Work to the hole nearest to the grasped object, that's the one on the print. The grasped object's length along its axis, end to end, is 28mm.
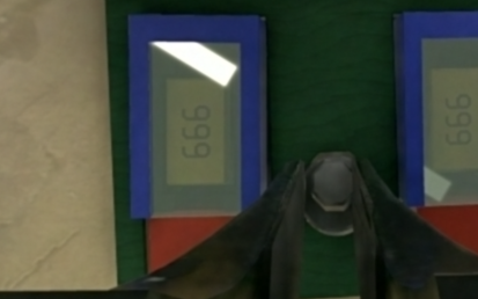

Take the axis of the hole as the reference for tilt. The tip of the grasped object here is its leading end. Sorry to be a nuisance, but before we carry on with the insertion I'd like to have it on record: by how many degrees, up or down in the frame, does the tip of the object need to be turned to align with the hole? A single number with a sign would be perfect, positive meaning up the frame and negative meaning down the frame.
+25°
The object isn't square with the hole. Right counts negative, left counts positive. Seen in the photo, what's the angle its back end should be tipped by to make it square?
-4°
